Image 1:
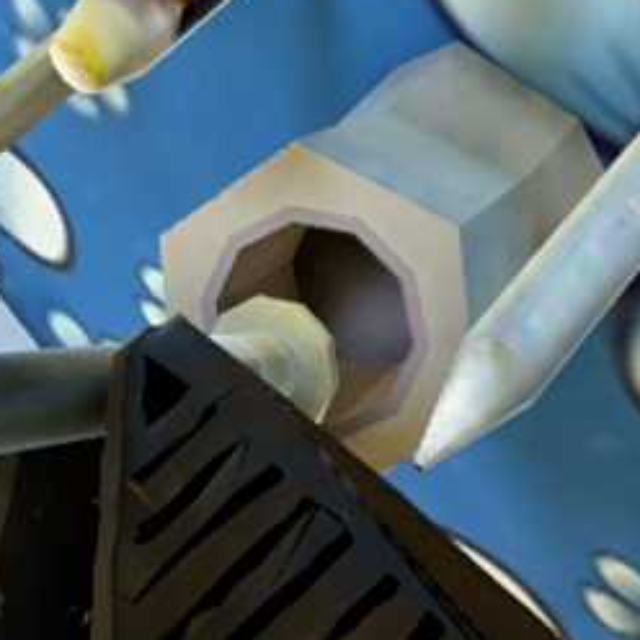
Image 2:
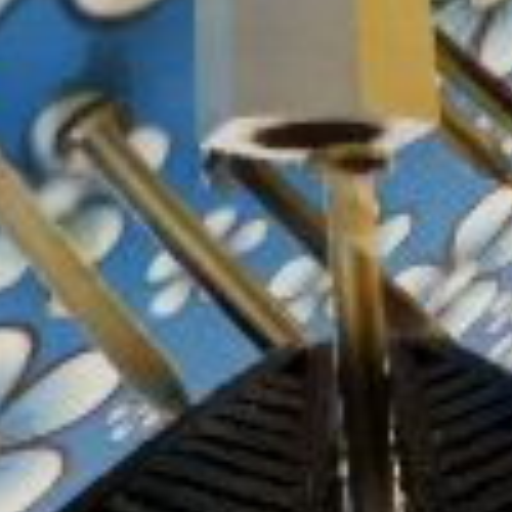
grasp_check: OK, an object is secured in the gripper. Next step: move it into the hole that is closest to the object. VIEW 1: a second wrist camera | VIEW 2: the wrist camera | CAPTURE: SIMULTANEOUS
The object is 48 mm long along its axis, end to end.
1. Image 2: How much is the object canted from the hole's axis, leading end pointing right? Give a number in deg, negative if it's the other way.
-1
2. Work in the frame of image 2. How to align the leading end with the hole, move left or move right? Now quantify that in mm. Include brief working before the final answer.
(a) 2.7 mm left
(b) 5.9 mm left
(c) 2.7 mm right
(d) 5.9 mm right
Leading end at (345,144), hole at (317,136)
Gap along the axis ≈ 1.3 mm
Pushed straight in, it lands at (344,131)
Its miss has a component of 27.8 px right
Scale that way ≈ 10.3 px/mm
Offset = 27.8 / 10.3 = 2.7 mm
Answer: a
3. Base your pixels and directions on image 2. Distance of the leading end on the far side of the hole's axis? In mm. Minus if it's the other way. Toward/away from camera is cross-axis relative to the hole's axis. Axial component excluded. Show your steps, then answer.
Image 2: leading end at (345,144), hole at (317,136)
Image 1: leading end at (282,366), hole at (312,323)
Let g be the gap along the axis, d the offset away from image 2's camera, and s the offset to the right in image 2
s ≈ 2.7 mm
In image 2 it looks 0.9 mm out along the axis: 0.98 g + 0.22 d = 0.9
In image 1 it looks 1.2 mm across the axis (down is positive): -0.98 d - 0.19 s = 1.2
Solving: g = 1.3 mm, d = -1.7 mm
Answer: -1.7
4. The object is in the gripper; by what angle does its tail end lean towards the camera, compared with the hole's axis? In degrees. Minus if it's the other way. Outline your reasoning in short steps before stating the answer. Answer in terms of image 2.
If it were straight, the object would be seen about 78° from end-on
It's seen about 88° from end-on
Its tail end leans 88 - 78 = 10° farther from the camera, so its leading end points closer to the camera
Answer: -10
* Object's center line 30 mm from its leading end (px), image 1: (64,394)
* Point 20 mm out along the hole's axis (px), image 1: (214,392)
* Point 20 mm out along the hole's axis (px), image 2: (329,339)
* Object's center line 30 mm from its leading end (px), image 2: (368,450)
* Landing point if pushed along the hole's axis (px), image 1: (287,362)
